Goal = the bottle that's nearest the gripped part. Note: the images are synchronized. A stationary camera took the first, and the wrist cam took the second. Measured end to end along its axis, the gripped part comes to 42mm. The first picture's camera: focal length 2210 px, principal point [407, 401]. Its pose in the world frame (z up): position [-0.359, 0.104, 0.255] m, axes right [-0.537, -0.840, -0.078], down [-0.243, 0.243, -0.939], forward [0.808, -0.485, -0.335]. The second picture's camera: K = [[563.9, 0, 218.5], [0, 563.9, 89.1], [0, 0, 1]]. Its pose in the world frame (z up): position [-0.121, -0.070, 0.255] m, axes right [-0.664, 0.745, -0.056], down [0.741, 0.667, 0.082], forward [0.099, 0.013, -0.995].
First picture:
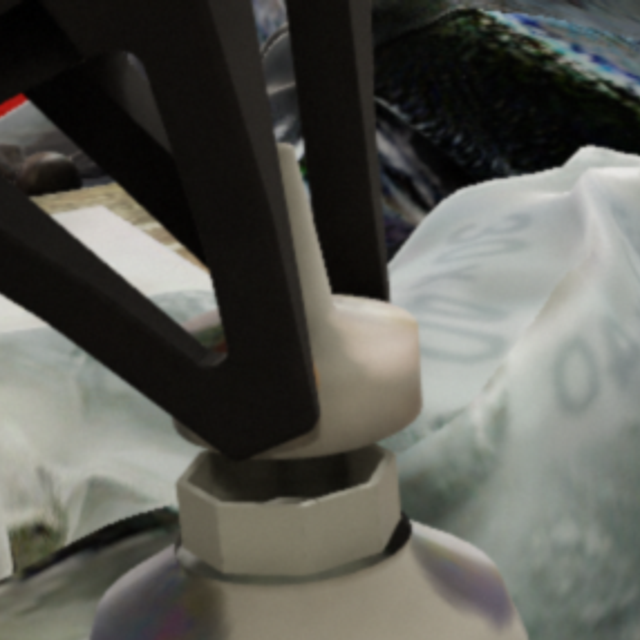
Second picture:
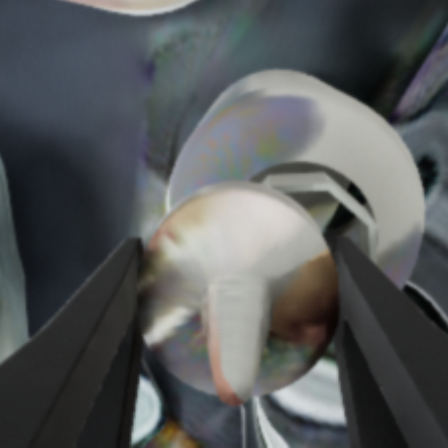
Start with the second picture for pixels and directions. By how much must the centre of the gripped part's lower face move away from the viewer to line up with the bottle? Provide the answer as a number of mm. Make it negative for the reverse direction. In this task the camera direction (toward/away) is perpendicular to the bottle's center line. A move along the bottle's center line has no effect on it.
-1.1
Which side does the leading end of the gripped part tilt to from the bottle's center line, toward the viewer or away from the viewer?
Away
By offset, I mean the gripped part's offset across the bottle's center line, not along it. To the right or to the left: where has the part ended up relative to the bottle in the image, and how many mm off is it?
To the left, 13.8 mm
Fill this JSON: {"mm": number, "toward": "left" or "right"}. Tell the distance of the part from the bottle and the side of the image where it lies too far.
{"mm": 13.8, "toward": "left"}
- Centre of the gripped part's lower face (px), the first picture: [298, 415]
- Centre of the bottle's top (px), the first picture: [285, 467]
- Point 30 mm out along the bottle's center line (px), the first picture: [264, 266]
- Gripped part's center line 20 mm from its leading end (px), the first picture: [288, 287]
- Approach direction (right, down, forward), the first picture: [0.08, 0.94, 0.33]
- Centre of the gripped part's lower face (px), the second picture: [237, 270]
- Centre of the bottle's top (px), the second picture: [304, 255]
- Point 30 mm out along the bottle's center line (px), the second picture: [322, 329]
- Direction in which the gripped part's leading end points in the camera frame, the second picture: [0.04, -0.05, 1.00]
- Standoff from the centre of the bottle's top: 2.8 mm
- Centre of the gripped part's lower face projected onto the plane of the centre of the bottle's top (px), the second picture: [237, 265]
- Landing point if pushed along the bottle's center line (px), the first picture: [300, 432]
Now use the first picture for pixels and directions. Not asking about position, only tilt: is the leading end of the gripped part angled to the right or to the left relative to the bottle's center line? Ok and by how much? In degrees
1° left
